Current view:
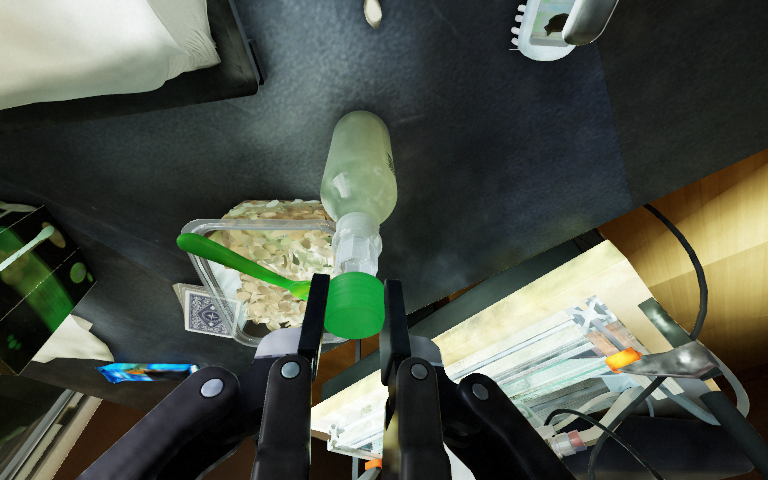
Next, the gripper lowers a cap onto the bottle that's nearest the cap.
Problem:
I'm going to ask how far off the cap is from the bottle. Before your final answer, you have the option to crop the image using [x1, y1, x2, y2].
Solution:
[290, 240, 400, 350]
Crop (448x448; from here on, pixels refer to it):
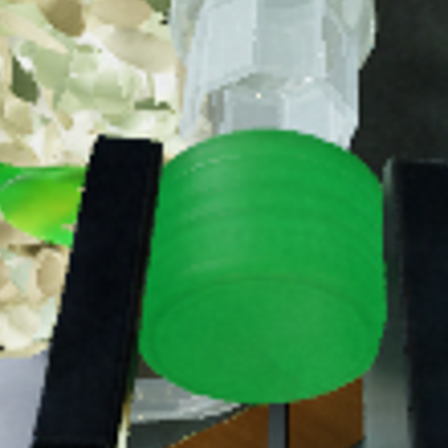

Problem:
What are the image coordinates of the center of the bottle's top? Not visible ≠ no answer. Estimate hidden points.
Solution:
[268, 128]

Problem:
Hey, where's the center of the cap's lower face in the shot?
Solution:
[265, 197]

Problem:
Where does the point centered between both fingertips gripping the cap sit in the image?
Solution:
[268, 219]

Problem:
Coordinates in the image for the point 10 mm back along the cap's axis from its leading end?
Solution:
[264, 275]

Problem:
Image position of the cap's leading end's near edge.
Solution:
[269, 118]

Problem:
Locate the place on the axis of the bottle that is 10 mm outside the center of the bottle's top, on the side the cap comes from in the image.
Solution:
[265, 196]

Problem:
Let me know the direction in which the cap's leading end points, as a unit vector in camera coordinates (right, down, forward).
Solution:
[-0.05, -0.67, 0.74]

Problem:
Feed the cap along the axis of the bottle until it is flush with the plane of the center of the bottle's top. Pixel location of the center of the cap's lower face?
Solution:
[268, 138]

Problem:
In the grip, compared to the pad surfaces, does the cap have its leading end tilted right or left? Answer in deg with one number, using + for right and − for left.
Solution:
-1
